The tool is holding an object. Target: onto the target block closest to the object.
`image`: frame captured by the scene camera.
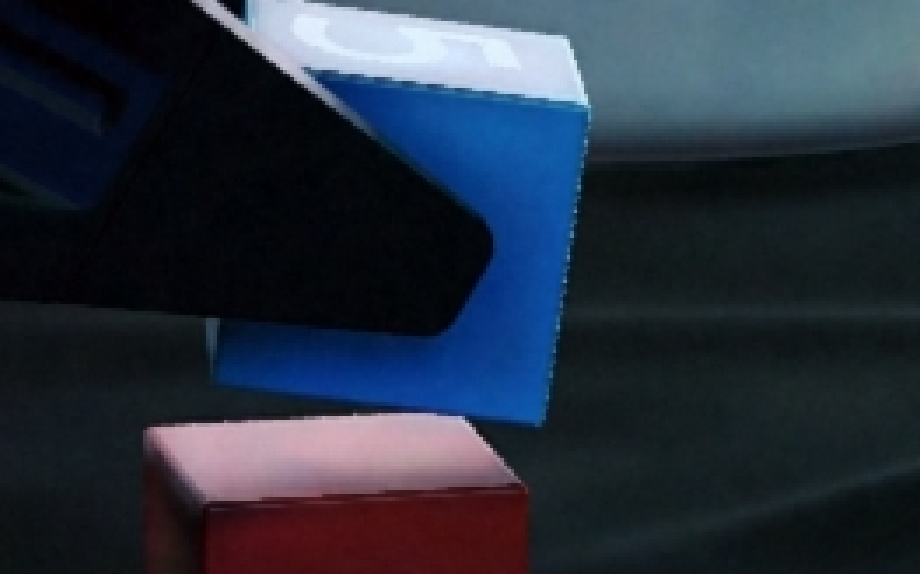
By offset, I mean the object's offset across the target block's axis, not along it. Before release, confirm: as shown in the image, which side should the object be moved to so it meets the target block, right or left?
Left

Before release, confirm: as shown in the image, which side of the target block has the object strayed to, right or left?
Right

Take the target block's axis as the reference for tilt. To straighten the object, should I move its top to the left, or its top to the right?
Top to the left

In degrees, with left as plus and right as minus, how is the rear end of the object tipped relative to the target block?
-8°

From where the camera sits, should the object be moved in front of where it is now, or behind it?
behind
